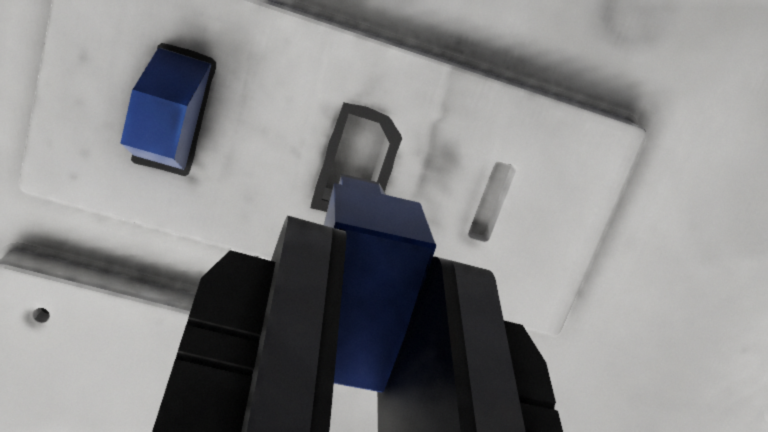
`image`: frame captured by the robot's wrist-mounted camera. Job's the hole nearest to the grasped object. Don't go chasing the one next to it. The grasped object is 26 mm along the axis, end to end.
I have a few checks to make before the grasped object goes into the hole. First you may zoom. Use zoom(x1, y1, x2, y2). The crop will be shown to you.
zoom(220, 70, 540, 390)
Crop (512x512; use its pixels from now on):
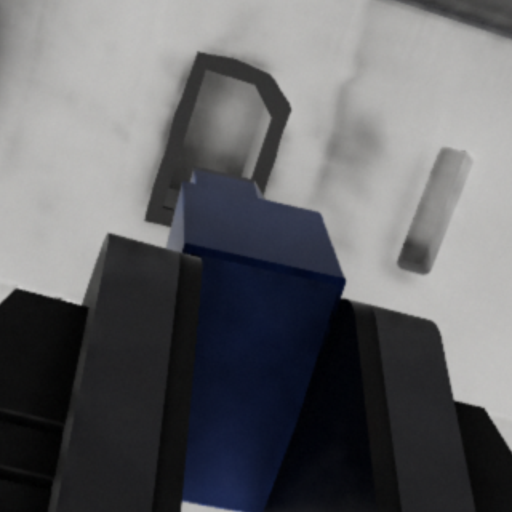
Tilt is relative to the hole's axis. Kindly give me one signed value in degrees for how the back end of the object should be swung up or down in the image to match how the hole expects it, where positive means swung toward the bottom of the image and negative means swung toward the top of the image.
-2°
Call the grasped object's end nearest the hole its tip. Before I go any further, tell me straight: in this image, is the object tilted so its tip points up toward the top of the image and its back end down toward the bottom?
Yes
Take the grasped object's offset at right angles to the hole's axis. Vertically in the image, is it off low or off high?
Low
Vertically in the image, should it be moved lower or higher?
Higher
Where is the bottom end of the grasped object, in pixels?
[217, 261]
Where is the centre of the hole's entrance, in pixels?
[221, 151]
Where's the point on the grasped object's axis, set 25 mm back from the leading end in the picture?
[230, 386]
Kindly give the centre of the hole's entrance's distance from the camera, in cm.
14.1 cm
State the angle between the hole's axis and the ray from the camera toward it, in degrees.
14 degrees
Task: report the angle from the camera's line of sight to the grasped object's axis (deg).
22 degrees
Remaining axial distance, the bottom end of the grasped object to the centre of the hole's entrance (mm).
Unclear when looking along the axis: probably 33 to 48 mm. A look from the side would settle it.
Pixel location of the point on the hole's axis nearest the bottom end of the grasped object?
[236, 241]
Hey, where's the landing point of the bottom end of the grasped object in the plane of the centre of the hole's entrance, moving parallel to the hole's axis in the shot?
[206, 166]
